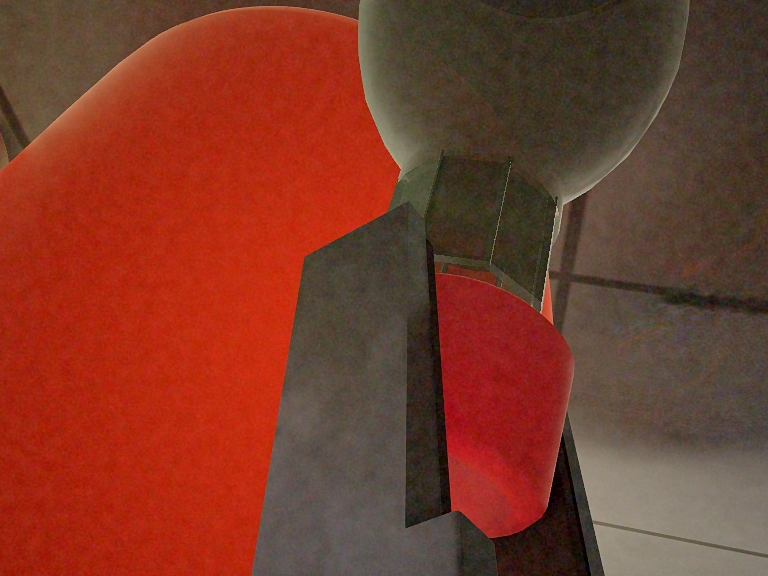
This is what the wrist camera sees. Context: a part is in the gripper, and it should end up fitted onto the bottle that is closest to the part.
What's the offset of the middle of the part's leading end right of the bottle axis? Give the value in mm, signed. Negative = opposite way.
2.0
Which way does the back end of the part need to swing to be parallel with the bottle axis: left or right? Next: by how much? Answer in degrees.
right, 4°
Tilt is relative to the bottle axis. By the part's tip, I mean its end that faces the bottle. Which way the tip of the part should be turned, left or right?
It should be turned to the left.
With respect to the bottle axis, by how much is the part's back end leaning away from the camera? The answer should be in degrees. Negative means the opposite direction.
1
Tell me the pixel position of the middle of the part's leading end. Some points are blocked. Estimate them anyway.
(461, 338)
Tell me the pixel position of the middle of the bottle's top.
(452, 311)
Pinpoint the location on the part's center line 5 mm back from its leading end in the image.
(452, 367)
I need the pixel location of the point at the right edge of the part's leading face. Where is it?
(570, 369)
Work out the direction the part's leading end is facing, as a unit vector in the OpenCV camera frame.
[0.29, -0.77, 0.57]
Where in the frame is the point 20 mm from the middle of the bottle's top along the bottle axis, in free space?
(423, 436)
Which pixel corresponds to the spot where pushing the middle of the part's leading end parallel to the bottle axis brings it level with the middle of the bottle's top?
(466, 314)
